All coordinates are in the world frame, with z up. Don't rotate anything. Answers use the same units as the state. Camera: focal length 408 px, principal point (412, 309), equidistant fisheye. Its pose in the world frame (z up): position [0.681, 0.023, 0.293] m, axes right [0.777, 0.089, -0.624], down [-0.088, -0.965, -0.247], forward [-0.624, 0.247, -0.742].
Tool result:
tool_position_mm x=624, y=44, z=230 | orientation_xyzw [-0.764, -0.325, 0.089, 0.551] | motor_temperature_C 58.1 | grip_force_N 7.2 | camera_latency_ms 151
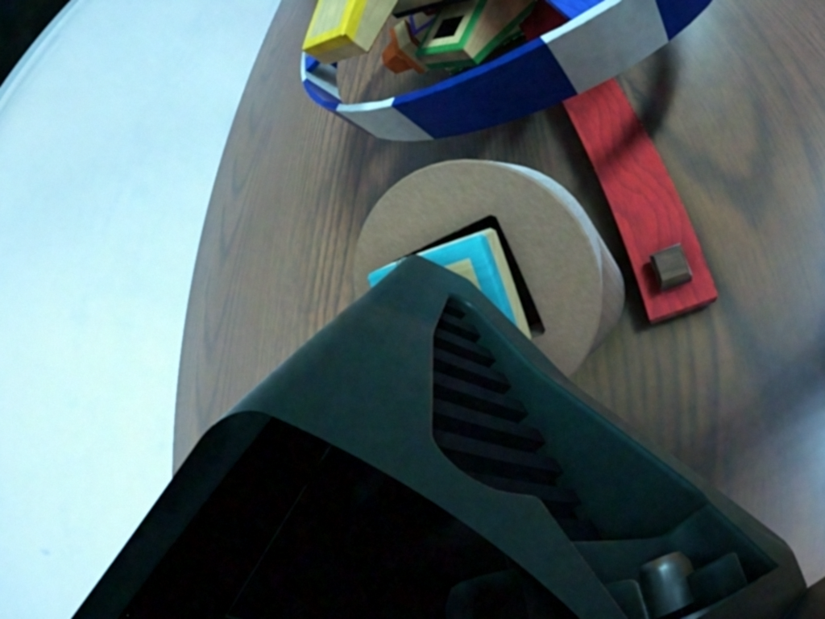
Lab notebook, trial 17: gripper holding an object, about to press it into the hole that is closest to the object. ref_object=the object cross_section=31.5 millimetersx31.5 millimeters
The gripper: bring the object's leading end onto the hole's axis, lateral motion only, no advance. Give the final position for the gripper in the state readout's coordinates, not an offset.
x=624, y=44, z=230

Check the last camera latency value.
151 ms
